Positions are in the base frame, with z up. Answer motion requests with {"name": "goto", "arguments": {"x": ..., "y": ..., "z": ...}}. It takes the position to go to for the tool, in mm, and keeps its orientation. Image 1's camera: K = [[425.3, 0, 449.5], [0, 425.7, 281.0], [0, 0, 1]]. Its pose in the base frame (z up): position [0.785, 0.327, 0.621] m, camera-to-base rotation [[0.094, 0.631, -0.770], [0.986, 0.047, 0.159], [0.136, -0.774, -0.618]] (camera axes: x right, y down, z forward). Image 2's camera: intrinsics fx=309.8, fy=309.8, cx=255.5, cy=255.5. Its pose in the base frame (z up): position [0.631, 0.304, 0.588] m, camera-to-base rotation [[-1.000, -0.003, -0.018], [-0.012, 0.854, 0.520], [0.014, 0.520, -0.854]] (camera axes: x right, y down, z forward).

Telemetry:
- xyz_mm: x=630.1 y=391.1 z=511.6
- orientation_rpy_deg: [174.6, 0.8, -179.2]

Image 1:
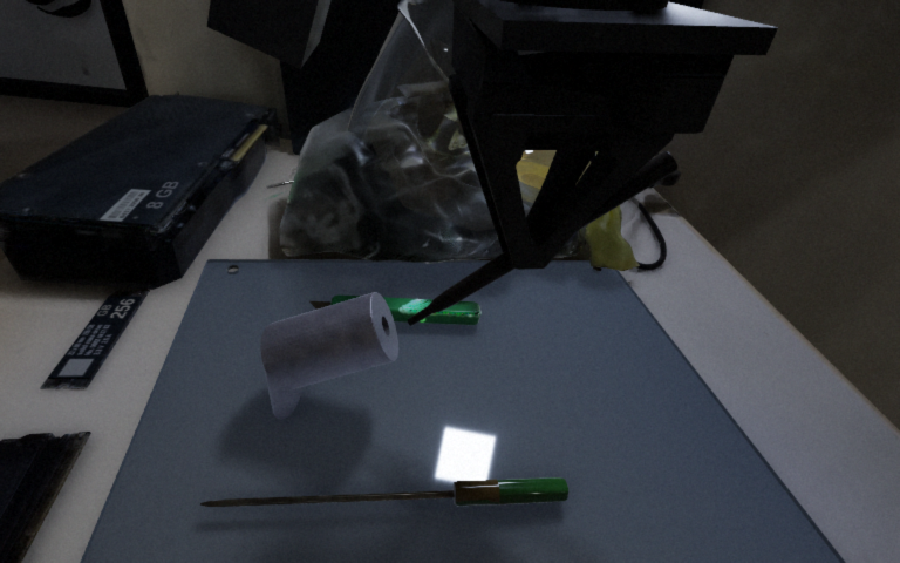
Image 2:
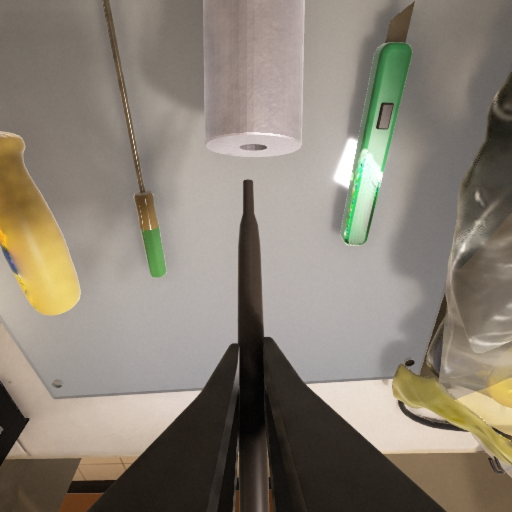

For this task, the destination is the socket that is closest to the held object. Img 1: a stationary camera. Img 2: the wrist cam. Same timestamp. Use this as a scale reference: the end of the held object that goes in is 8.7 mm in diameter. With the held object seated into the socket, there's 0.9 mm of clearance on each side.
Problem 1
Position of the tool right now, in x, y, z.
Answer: x=630.1 y=391.1 z=511.6
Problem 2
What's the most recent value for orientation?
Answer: [174.6, 0.8, -179.2]
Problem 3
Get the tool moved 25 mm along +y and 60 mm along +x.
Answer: {"name": "goto", "arguments": {"x": 690.1, "y": 416.1, "z": 511.6}}
